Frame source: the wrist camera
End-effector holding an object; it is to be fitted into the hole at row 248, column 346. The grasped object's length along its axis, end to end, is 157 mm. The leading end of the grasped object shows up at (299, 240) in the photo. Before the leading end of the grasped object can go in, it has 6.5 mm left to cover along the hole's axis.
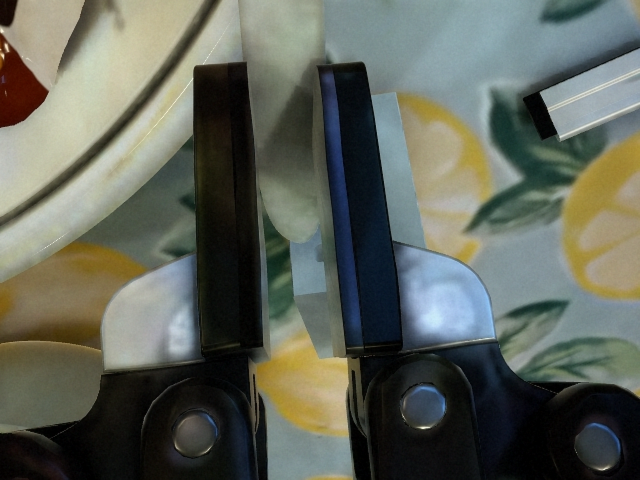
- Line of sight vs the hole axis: 25.6°
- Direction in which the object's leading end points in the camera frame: [0.01, 0.45, 0.89]
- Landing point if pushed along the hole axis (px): (303, 253)
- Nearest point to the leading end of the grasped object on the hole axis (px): (344, 235)
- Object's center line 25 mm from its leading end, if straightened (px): (280, 179)
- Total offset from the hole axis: 0.0099 m
